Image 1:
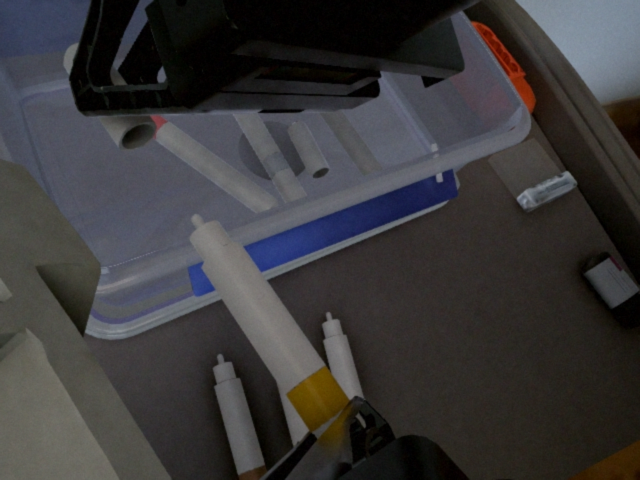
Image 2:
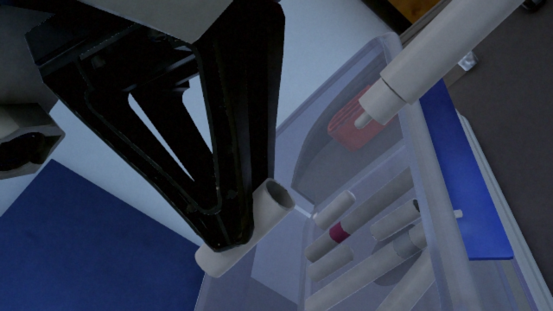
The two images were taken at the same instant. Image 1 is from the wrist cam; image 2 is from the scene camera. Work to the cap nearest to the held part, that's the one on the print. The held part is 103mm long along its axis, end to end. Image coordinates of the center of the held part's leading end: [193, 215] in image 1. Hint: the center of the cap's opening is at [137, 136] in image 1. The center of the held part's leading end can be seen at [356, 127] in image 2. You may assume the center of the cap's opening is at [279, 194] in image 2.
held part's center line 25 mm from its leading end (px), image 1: [237, 280]
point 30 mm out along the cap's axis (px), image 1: [188, 208]
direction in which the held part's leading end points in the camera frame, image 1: [-0.58, -0.78, 0.24]
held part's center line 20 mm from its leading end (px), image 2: [407, 77]
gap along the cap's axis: 31.8 mm
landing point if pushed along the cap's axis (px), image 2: [284, 196]
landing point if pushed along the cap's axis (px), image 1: [140, 139]
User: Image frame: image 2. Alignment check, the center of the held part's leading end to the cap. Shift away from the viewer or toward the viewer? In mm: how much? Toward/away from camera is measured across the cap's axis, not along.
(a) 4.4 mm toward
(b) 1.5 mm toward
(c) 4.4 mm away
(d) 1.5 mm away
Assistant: b
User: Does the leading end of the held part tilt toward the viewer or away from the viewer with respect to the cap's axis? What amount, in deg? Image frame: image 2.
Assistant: away, 1°
